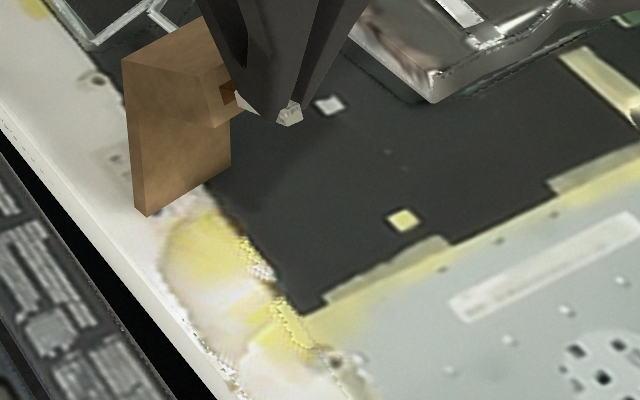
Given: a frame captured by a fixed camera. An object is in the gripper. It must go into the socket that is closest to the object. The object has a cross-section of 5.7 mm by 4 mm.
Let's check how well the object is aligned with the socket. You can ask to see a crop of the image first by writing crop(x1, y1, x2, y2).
crop(170, 30, 310, 170)
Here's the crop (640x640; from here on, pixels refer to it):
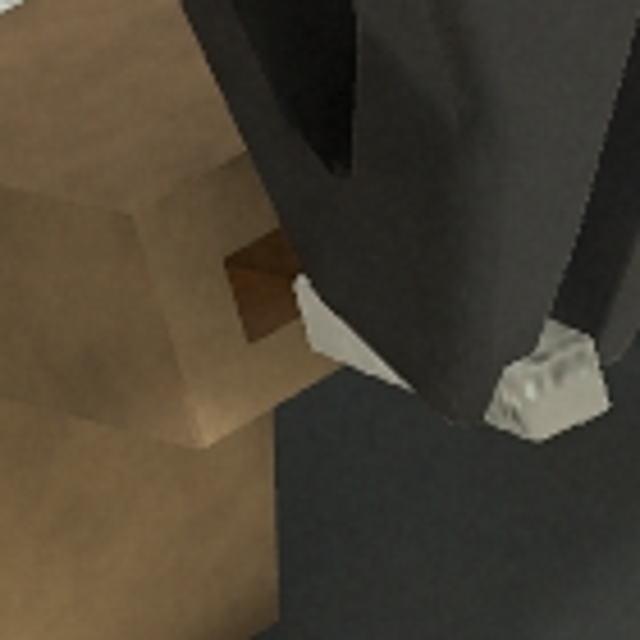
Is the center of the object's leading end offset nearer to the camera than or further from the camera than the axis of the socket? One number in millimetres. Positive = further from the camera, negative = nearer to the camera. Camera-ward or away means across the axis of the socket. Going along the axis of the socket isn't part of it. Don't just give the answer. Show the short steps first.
Leading end at (345, 293), socket at (284, 274)
Gap along the axis ≈ 4.9 mm
Pushed straight in, it lands at (287, 280)
Its miss has a component of 3.7 px further from the camera
Scale that way ≈ 15.22 px/mm
Offset = 3.7 / 15.22 = 0.2 mm
Answer: +0.2
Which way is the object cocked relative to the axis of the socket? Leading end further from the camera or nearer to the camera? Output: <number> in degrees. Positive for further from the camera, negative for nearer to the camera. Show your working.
If it were straight, the object would be seen about 39° from end-on
It's seen about 33° from end-on
Its tail end leans 39 - 33 = 6° nearer to the camera, so its leading end points further from the camera
Answer: +6
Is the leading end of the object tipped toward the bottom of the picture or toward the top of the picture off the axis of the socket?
up
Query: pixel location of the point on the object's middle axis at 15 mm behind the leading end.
(495, 361)
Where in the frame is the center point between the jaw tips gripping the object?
(468, 331)
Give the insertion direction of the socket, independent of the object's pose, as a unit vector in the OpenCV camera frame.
[-0.65, -0.19, 0.74]
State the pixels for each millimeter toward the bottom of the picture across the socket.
19.4
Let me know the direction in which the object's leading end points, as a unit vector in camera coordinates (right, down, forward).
[-0.53, -0.28, 0.80]
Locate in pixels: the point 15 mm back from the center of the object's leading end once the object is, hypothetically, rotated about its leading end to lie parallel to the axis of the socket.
(531, 335)
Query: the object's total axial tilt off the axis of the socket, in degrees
9
